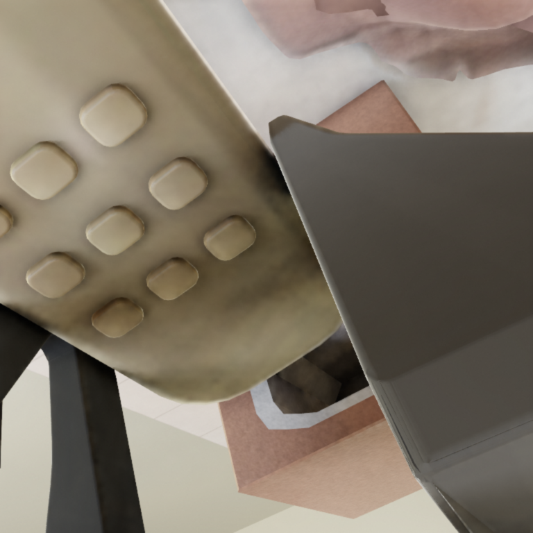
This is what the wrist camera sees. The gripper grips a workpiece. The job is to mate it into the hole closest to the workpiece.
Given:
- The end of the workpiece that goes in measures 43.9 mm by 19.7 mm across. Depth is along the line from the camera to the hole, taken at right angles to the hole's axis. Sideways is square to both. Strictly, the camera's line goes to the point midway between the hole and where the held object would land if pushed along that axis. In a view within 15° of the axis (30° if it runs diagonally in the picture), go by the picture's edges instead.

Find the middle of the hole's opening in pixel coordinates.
x=356, y=339
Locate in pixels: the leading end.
x=279, y=345
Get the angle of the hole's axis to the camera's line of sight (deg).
30°
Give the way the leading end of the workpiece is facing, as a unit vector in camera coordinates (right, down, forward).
[0.52, 0.55, 0.66]
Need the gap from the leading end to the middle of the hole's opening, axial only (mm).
12 mm
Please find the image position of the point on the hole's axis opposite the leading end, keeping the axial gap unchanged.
x=332, y=318
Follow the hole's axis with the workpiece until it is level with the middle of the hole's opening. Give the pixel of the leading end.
x=306, y=364
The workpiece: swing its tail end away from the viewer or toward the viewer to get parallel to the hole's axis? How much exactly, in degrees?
Toward, 7°
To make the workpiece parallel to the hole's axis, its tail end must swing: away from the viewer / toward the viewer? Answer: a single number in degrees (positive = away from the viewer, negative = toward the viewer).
-7
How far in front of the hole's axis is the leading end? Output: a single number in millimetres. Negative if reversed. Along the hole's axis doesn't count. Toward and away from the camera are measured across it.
-6
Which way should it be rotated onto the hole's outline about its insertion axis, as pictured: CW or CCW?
CW
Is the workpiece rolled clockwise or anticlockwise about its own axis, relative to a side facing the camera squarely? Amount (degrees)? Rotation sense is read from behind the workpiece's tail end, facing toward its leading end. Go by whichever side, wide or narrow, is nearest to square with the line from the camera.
Clockwise, 21°
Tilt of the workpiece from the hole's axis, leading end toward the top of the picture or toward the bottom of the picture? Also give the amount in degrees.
Down, 5°
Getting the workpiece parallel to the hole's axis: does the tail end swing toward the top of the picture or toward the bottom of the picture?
Down
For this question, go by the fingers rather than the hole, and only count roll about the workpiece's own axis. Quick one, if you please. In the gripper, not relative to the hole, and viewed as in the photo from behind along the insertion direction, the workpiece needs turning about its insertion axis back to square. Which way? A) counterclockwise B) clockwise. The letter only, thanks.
B
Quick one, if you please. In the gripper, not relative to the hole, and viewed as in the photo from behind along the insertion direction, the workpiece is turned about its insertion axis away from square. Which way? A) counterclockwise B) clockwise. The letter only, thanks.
A
